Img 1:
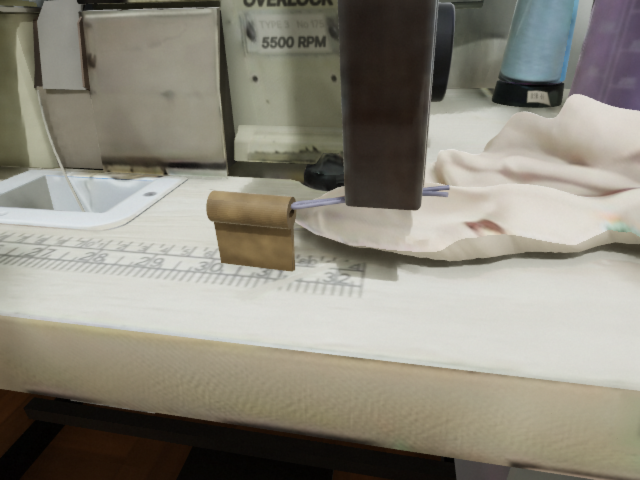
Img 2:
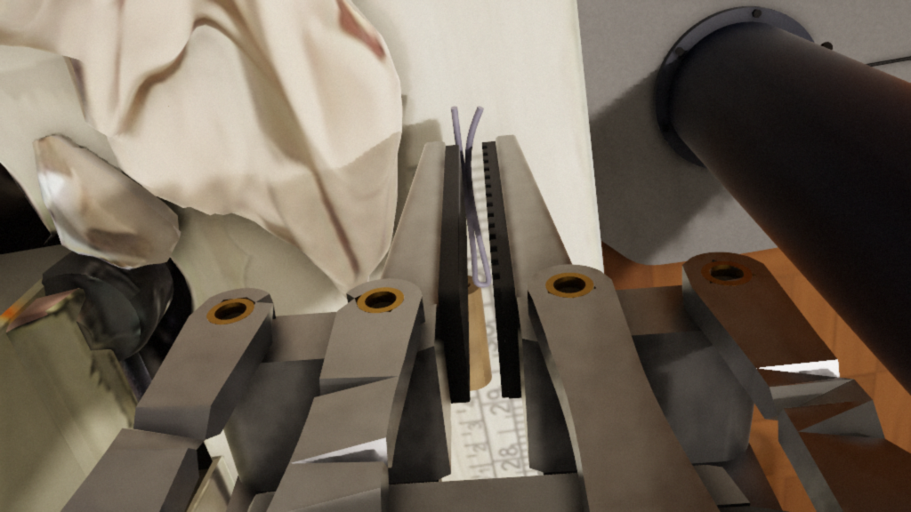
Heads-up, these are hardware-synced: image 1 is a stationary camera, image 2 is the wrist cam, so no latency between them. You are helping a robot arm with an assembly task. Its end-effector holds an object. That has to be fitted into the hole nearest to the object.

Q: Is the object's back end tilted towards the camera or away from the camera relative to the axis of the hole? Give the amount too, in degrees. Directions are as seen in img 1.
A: 4° towards
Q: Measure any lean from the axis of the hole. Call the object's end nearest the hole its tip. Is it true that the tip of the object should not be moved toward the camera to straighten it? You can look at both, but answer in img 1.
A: No
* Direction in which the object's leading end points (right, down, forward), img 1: [-0.95, 0.08, 0.30]
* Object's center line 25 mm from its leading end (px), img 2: [472, 206]
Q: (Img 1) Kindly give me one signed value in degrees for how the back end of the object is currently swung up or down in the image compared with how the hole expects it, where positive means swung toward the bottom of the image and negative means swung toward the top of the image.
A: -10°
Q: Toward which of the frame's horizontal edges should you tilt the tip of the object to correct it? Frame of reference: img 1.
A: Toward the top edge
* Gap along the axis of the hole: 2.1 mm
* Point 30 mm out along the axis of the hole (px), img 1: [376, 220]
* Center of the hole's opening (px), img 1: [291, 213]
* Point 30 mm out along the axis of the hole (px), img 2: [444, 180]
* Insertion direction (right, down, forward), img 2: [0.12, 0.89, 0.45]
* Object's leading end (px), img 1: [291, 206]
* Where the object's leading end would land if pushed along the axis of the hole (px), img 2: [484, 294]
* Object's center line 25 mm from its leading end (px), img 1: [364, 197]
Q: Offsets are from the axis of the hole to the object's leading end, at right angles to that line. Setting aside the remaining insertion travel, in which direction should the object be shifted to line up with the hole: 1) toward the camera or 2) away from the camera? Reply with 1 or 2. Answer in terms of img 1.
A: 2
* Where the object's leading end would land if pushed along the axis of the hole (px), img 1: [285, 205]
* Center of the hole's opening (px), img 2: [458, 285]
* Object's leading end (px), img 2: [483, 287]
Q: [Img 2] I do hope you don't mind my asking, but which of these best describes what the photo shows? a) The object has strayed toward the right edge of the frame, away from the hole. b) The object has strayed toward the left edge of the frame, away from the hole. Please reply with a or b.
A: a
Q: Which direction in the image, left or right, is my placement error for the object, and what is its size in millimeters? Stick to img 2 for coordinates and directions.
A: Right, 6.3 mm
